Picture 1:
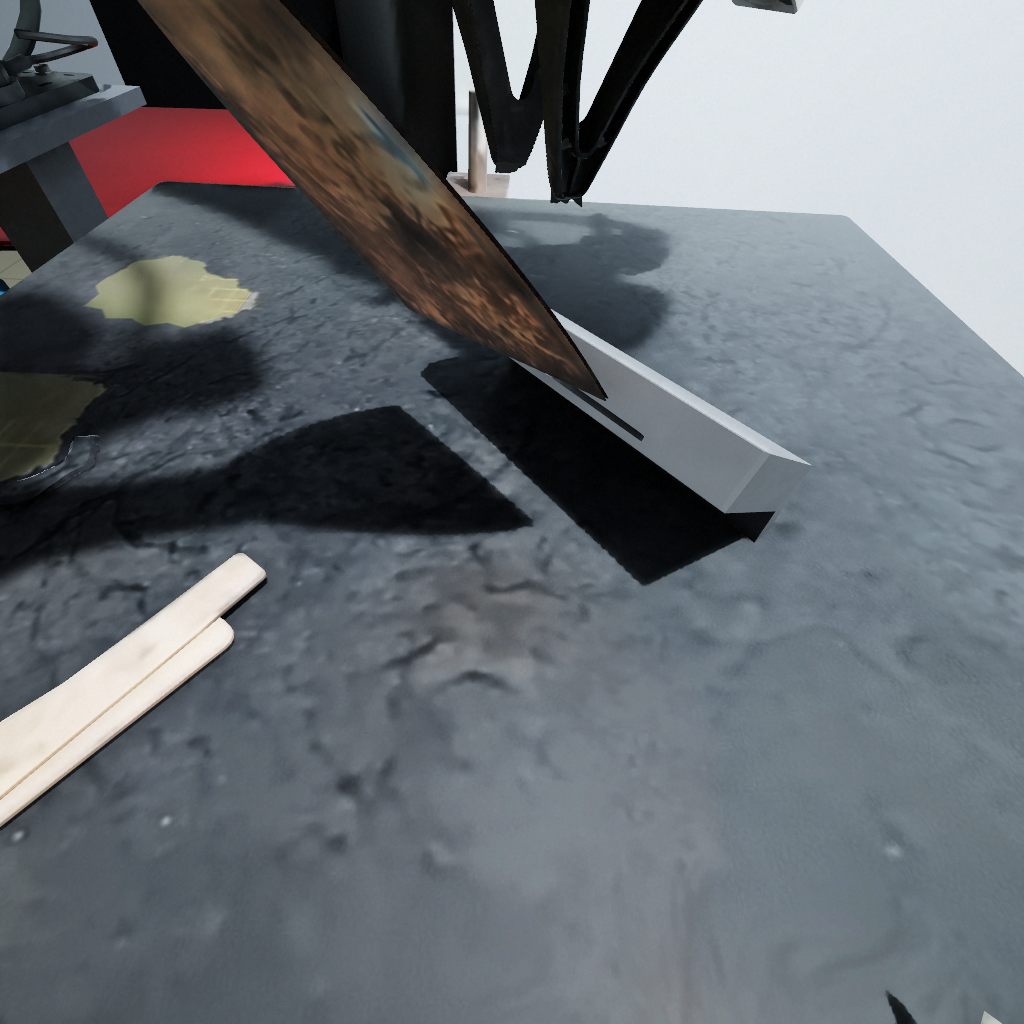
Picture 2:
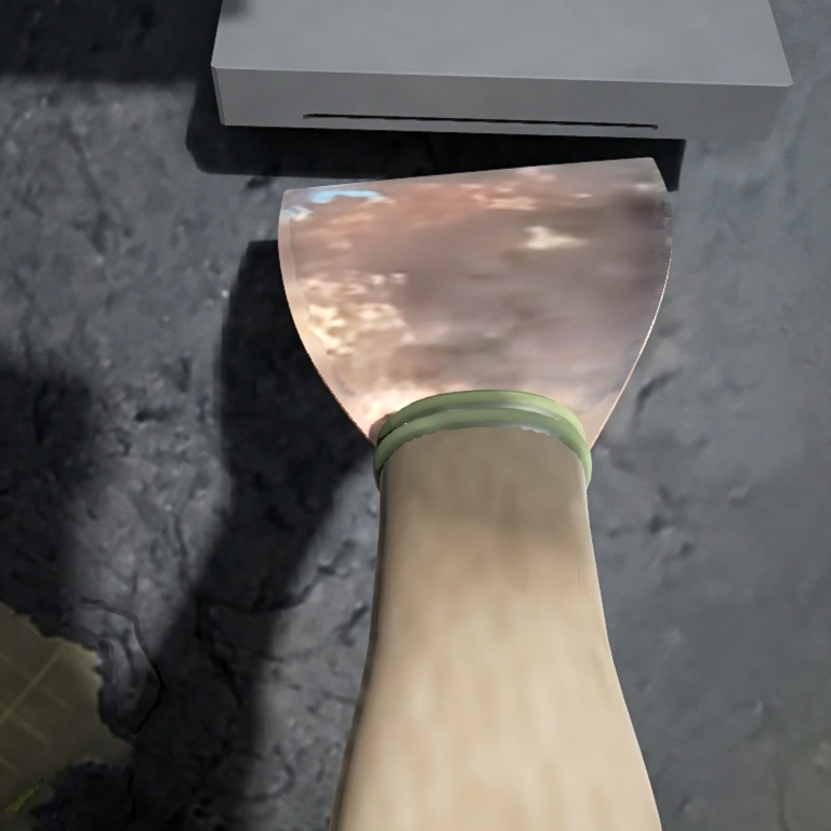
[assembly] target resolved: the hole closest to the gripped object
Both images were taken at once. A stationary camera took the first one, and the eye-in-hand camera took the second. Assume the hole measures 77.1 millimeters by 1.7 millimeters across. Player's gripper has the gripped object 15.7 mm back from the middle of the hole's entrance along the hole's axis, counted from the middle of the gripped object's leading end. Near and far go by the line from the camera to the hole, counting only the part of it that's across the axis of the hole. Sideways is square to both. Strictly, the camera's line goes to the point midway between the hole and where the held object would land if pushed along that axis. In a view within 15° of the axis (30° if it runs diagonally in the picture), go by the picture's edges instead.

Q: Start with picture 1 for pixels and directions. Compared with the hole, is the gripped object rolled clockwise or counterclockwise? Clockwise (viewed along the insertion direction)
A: counterclockwise
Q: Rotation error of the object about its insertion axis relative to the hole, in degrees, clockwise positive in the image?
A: -8
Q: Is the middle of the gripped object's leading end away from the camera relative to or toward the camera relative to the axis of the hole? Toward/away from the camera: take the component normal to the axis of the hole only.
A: away
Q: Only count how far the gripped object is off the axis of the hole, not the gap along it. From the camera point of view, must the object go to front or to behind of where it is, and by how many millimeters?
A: To front, 3.4 mm
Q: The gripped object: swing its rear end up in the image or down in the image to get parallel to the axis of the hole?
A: down
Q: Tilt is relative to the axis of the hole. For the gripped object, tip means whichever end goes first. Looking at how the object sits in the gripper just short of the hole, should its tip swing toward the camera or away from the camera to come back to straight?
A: Its tip should swing 2° toward the camera.
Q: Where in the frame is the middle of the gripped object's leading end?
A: [494, 348]
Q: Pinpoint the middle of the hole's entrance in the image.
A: [540, 366]
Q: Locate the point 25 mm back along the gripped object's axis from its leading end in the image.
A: [436, 282]
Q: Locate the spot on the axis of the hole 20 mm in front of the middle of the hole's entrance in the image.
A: [491, 349]
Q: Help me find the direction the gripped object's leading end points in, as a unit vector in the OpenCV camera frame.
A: [0.47, 0.31, 0.83]
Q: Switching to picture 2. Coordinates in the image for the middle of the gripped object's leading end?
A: [466, 174]
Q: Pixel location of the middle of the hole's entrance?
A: [481, 121]
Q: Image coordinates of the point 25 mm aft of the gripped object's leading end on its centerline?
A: [467, 225]
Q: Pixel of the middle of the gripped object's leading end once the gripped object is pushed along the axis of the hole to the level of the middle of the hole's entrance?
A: [465, 122]
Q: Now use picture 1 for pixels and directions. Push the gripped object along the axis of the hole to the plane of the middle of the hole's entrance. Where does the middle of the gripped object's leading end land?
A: [532, 361]
